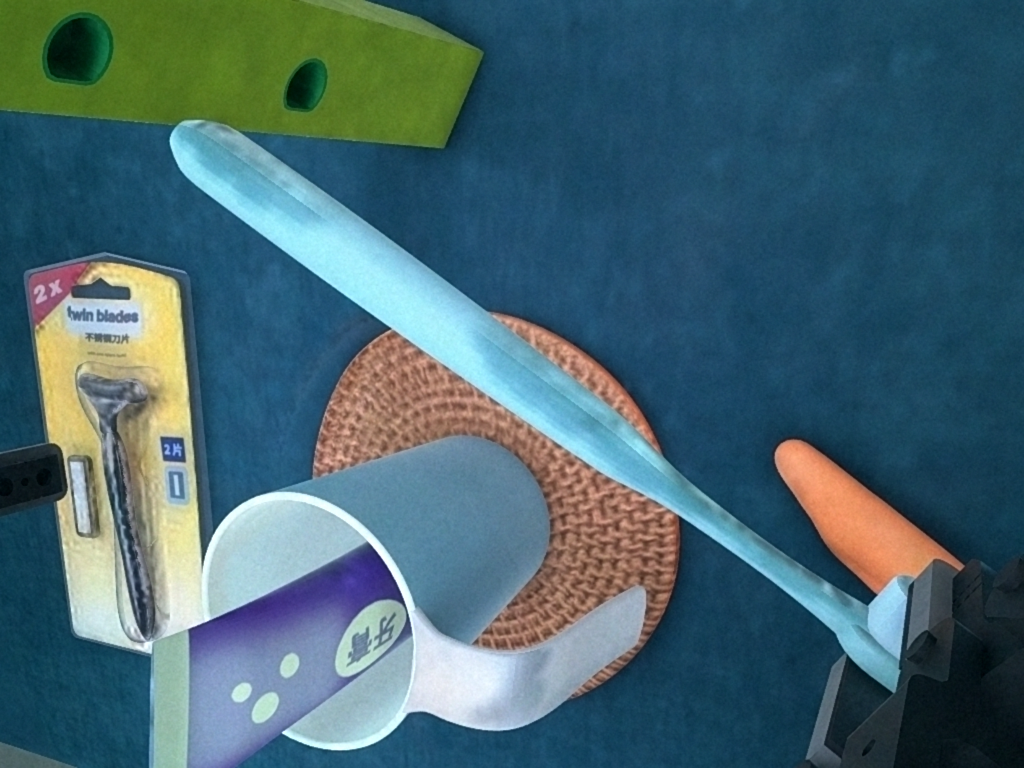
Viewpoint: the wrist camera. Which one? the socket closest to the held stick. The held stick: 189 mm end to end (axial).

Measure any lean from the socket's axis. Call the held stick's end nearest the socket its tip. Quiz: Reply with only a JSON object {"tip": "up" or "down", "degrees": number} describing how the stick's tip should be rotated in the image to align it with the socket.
{"tip": "down", "degrees": 3}
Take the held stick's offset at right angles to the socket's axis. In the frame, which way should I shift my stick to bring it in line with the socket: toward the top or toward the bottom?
top
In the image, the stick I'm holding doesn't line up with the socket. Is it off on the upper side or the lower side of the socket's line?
lower
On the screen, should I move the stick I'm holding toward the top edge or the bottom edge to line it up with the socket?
top
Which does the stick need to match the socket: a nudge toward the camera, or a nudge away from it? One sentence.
It needs a nudge toward the camera.
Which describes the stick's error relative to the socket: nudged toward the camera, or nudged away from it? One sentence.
It's nudged away from the camera.
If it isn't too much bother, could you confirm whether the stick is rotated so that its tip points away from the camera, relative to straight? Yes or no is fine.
No
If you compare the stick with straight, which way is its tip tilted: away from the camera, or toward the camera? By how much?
Toward the camera, 10 degrees
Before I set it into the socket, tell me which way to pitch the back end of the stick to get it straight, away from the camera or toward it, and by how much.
Toward the camera by 10°
